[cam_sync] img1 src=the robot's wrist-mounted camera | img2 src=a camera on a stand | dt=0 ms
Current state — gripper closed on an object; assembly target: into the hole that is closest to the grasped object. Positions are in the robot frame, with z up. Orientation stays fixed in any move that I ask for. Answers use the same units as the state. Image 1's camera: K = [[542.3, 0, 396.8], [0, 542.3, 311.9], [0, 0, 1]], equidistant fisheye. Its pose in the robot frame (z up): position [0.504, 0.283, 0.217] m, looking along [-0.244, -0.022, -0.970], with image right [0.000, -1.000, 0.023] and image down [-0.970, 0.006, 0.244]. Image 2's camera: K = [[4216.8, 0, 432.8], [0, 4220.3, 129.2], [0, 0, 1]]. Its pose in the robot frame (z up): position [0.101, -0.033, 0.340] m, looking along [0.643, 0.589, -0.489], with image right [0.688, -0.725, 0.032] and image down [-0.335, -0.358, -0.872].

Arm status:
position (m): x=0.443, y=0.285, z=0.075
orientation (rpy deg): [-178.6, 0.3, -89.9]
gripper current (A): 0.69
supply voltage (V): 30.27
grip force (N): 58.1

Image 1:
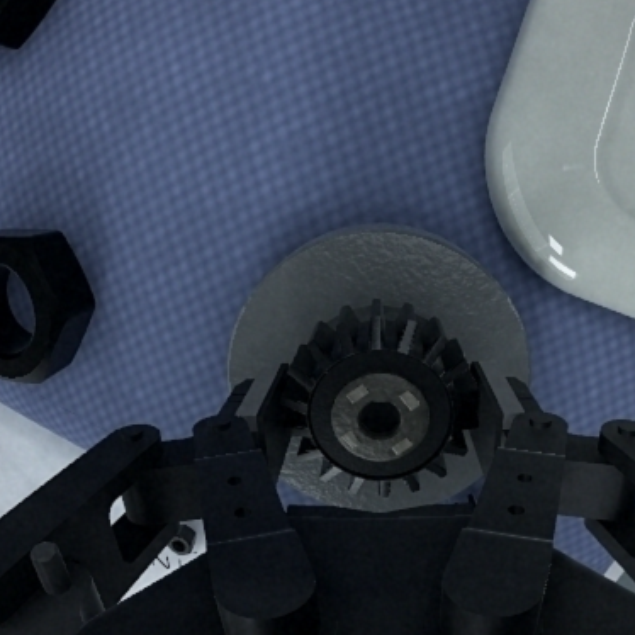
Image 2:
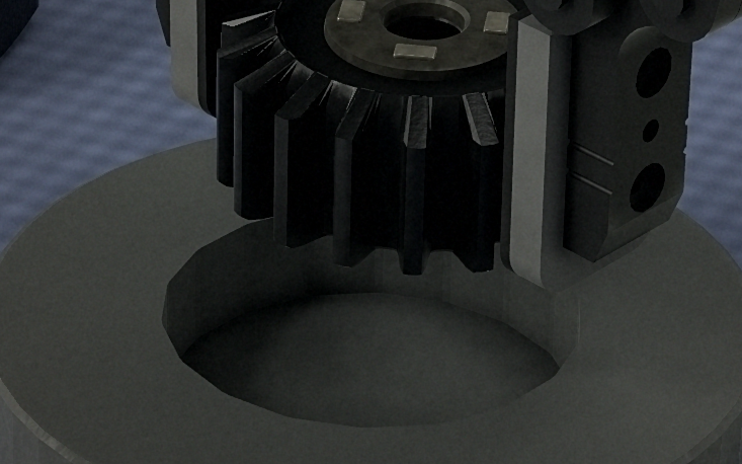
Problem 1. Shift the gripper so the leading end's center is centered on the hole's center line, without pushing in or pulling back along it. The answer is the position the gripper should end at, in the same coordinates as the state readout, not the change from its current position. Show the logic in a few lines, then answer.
Now at x=0.443, y=0.285, z=0.075
Move by x=-0.007, y=0.001, z=0.000
x: 0.443 - 0.007 = 0.436
y: 0.285 + 0.001 = 0.286
z: 0.075 + 0.000 = 0.075
=> x=0.436, y=0.286, z=0.075
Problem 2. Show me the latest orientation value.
[-178.6, 0.3, -89.9]
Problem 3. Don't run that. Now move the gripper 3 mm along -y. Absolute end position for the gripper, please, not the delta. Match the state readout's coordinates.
x=0.443, y=0.282, z=0.075
